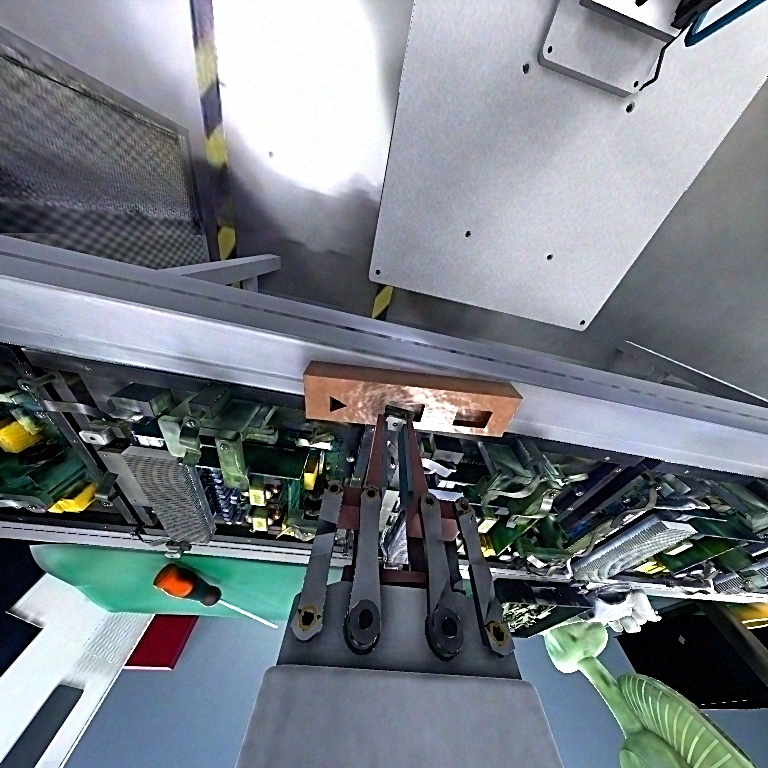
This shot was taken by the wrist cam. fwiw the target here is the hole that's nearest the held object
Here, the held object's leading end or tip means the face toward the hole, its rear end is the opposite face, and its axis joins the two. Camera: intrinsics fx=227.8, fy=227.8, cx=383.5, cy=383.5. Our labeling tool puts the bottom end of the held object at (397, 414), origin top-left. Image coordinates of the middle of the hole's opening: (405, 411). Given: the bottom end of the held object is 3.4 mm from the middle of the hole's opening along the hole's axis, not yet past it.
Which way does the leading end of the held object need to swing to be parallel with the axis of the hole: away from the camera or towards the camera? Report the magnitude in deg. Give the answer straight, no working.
4 deg towards

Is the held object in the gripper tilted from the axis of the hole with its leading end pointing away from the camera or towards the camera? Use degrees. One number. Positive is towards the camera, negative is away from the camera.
-4

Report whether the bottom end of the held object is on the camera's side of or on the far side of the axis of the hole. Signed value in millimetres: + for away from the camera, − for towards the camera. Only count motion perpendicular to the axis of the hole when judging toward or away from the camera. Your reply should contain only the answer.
-1.0

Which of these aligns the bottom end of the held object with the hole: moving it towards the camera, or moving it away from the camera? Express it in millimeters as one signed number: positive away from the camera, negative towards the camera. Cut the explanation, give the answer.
1.0

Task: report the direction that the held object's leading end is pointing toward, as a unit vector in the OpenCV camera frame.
[0.01, -0.49, 0.87]

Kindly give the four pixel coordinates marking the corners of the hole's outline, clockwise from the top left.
(389, 400), (425, 404), (420, 422), (386, 418)

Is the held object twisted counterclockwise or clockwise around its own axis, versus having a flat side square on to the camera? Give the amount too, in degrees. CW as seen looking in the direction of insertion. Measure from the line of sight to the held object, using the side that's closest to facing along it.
22 deg clockwise

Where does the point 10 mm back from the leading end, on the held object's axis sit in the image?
(398, 422)

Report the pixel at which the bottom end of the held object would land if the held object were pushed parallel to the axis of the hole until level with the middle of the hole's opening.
(397, 411)

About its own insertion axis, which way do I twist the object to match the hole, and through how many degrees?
Counterclockwise, through 9 degrees.

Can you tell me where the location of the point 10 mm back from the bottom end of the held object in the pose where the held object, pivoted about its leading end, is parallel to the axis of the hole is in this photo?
(398, 422)

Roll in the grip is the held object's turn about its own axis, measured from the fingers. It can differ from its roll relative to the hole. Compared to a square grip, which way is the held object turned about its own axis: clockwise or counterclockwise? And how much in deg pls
6 deg clockwise

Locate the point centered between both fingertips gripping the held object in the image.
(392, 429)
